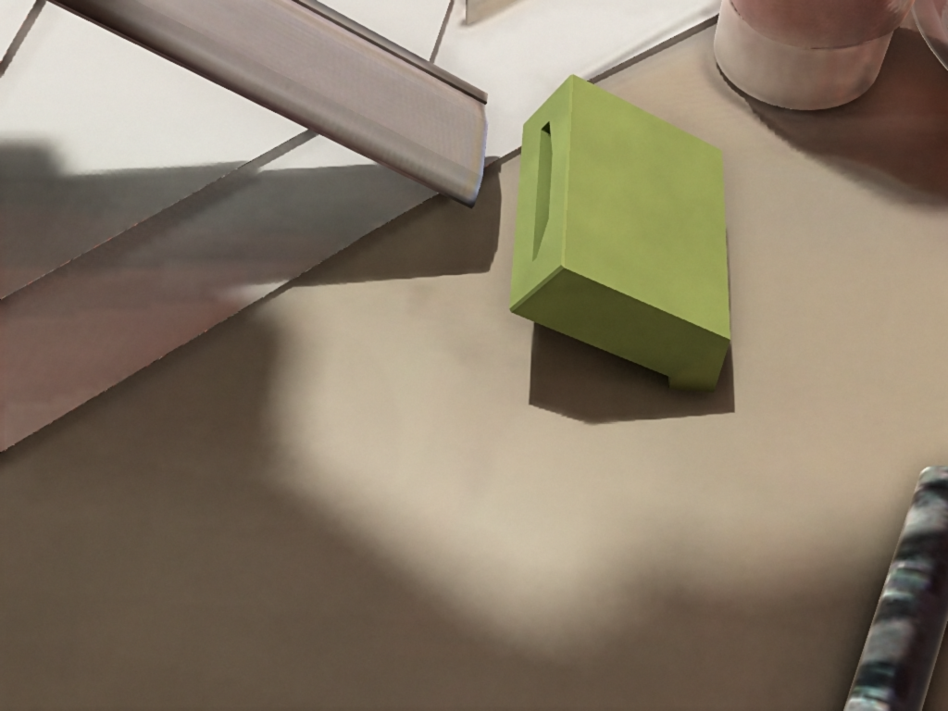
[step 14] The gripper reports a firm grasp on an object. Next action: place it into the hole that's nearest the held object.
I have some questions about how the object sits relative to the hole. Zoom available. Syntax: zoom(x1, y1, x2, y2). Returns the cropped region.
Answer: zoom(80, 0, 610, 530)
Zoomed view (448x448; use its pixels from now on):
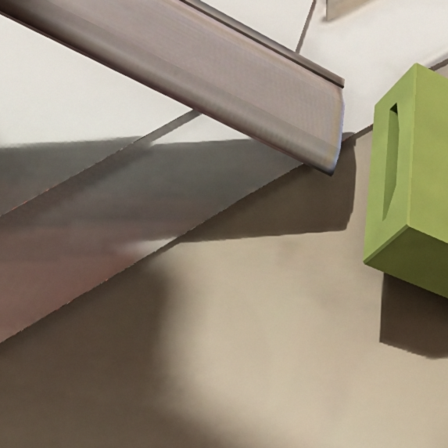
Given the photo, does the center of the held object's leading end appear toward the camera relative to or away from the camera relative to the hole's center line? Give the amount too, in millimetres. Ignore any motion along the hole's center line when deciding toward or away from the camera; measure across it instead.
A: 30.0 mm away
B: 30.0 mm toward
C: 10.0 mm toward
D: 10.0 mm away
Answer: A
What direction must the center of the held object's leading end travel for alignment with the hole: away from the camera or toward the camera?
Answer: Toward
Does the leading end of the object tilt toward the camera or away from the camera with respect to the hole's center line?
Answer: Away
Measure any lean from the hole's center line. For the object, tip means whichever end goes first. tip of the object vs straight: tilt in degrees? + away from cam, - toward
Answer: +2°
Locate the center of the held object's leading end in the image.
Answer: (339, 125)
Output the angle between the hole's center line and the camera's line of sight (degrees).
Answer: 67°
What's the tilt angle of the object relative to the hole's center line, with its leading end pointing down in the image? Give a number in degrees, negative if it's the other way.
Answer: 2
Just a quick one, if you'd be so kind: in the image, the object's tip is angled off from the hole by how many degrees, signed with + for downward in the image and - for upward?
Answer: +2°
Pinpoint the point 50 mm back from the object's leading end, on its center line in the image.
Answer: (158, 31)
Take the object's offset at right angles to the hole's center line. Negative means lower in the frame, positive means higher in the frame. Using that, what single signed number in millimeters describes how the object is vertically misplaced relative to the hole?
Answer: +1.7 mm
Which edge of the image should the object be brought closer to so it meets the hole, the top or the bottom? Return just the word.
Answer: bottom
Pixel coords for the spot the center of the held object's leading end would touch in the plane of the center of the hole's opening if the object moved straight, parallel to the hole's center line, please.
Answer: (352, 131)
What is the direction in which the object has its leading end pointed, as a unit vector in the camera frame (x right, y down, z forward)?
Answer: [0.83, 0.35, 0.44]
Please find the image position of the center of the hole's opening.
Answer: (392, 157)
